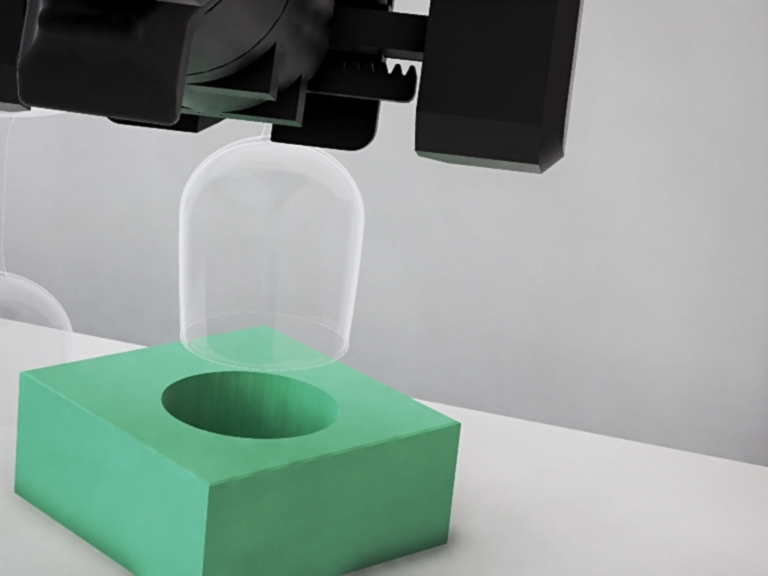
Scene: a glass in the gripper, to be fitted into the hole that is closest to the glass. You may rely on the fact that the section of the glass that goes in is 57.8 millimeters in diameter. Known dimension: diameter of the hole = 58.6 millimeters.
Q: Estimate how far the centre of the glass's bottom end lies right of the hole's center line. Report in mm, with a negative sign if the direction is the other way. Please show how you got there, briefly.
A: Leading end at (264, 341), hole at (250, 403)
Gap along the axis ≈ 23.7 mm
Pushed straight in, it lands at (258, 409)
Its miss has a component of 8.3 px right
Scale that way ≈ 3.07 px/mm
Offset = 8.3 / 3.07 = 2.7 mm
Final answer: +2.7

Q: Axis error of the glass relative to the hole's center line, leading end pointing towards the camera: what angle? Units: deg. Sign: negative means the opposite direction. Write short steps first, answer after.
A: Leading end at (264, 341)
50 mm back along its center line: (274, 192)
If it were straight, that would be at (277, 192)
The difference has a component of 0.3 px towards the camera
At about 0.87 px/mm, that's 0.3 / 0.87 = 0.3 mm
Its rear end leans asin(0.3 / 50) = 0° that way
Final answer: 0

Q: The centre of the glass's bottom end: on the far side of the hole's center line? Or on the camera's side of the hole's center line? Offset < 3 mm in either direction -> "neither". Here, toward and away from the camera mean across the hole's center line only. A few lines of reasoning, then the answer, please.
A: Leading end at (264, 341), hole at (250, 403)
Gap along the axis ≈ 23.7 mm
Pushed straight in, it lands at (258, 409)
Its miss has a component of 5.2 px towards the camera
Scale that way ≈ 1.14 px/mm
Offset = 5.2 / 1.14 = 4.6 mm
Final answer: camera's side

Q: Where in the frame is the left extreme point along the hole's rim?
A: (161, 396)

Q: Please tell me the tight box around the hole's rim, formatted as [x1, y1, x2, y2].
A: [161, 371, 339, 438]
